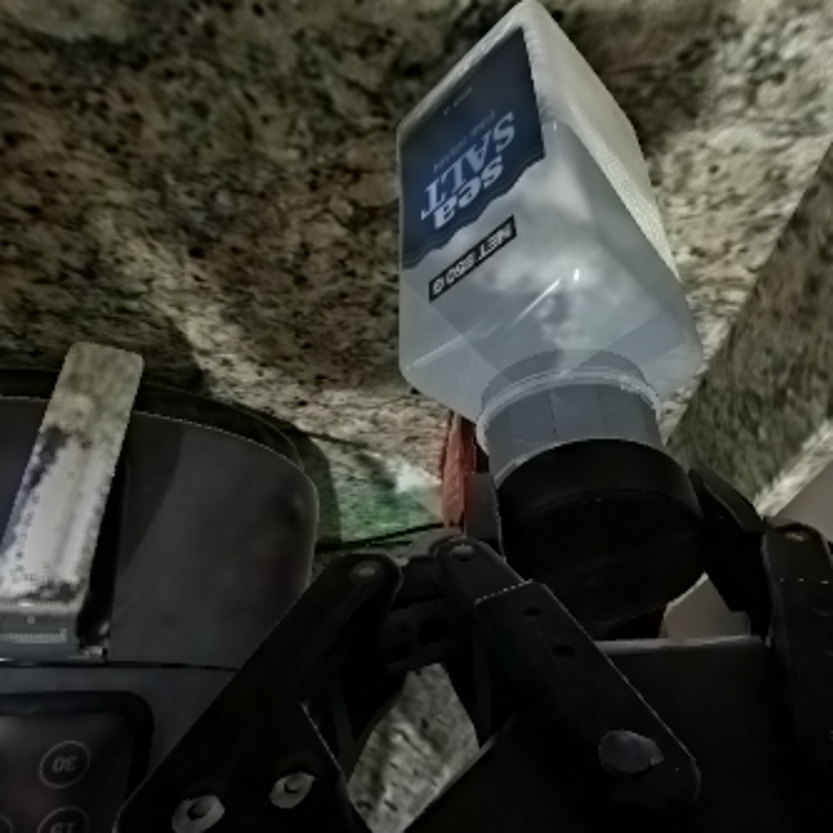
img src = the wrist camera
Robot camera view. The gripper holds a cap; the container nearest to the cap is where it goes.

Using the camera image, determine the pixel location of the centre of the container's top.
(578, 481)

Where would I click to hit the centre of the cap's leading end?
(591, 509)

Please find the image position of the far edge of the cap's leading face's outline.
(600, 565)

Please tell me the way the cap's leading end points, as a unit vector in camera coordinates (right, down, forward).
[-0.06, -0.68, 0.73]

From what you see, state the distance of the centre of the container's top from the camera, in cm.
17.0 cm

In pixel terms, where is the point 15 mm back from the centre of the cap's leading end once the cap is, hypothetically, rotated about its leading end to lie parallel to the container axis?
(601, 563)

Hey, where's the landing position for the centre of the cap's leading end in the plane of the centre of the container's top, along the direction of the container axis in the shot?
(585, 479)

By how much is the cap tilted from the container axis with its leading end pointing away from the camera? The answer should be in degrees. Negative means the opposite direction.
+16

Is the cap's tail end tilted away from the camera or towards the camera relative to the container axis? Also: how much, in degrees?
Towards, 16°
